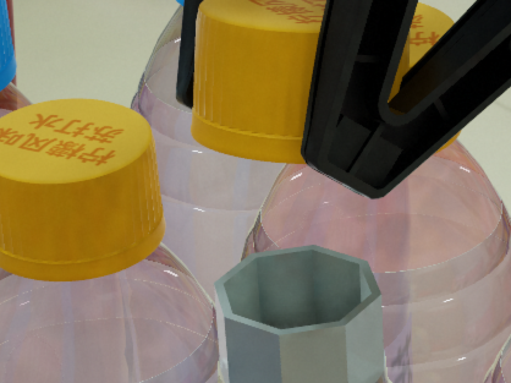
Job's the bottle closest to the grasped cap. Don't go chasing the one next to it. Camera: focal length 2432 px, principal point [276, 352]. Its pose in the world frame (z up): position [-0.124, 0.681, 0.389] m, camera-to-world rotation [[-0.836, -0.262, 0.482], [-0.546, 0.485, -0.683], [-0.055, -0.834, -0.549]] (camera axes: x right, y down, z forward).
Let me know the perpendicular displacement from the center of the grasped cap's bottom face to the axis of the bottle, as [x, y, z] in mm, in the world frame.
[3.3, -1.8, 0.0]

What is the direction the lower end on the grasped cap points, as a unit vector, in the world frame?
[-0.06, 0.24, -0.97]

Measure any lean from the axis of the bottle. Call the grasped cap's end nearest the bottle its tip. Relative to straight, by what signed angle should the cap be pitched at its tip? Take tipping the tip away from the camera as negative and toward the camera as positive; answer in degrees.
-13°

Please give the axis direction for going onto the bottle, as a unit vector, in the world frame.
[0.00, 0.00, -1.00]

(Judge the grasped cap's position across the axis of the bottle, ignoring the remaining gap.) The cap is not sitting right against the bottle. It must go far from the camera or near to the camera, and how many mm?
Far from the camera, by 3 mm.

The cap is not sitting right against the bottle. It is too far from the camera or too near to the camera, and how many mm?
Too near to the camera, by 3 mm.

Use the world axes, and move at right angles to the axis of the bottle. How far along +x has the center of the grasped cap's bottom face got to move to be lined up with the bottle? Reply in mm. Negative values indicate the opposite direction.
3

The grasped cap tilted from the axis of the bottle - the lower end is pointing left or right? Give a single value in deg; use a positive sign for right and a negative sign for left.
-5

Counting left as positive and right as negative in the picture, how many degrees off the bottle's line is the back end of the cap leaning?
-5°

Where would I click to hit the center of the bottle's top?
[296, 288]

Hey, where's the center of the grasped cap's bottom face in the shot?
[299, 134]

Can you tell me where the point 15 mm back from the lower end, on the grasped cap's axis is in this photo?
[302, 31]

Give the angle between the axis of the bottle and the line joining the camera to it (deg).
58°

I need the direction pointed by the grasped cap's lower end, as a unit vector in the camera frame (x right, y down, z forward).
[-0.03, 0.94, 0.34]

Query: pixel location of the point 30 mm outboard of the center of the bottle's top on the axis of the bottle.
[286, 112]

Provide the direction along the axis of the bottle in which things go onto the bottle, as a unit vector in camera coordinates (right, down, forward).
[0.06, 0.83, 0.55]

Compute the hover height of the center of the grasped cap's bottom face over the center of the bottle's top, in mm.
28 mm

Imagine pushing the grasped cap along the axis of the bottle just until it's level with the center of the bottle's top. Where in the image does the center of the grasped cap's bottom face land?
[308, 299]

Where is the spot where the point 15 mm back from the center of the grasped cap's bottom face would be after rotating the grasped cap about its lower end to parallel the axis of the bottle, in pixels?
[294, 40]

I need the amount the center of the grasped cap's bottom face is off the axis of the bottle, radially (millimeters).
4 mm
